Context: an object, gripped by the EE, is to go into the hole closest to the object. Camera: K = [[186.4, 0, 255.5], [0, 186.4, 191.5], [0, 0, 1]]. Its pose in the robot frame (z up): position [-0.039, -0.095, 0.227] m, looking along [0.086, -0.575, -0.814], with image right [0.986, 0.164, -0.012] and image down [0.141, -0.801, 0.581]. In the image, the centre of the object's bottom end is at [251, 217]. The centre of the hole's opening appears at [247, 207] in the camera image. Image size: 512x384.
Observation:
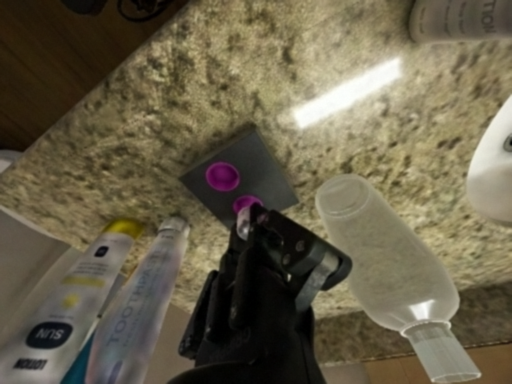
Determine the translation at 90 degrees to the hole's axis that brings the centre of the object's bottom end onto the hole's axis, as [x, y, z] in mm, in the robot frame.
[-4.1, -1.5, 0.0]
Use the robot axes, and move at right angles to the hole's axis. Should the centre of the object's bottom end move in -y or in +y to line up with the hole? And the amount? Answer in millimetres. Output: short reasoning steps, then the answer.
Move right ≈ -4.3 mm, along [1.00, 0.10, 0.00]
Move away from the camera ≈ 1.0 mm, along [0.10, -1.00, 0.00]
y: -4.3 × 0.1 + 1.0 × -1.0 = -1.4 mm
Answer: 1.4 mm -y
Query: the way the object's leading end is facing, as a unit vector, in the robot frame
[-0.04, -0.10, -0.99]
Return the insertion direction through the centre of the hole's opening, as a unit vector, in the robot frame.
[0.00, 0.00, -1.00]
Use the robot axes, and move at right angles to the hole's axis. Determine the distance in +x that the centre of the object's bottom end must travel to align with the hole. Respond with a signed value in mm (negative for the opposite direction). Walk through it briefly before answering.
Move right ≈ -4.3 mm, along [1.00, 0.10, 0.00]
Move away from the camera ≈ 1.0 mm, along [0.10, -1.00, 0.00]
x: -4.3 × 1.0 + 1.0 × 0.1 = -4.2 mm
Answer: -4.2
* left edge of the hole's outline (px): [234, 206]
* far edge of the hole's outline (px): [247, 217]
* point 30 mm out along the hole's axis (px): [246, 227]
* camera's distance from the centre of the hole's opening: 21.1 cm
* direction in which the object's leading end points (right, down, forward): [-0.04, -0.50, 0.86]
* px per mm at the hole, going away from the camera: 0.7
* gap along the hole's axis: 16.3 mm
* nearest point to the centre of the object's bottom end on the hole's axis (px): [247, 217]
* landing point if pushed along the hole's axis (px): [251, 207]
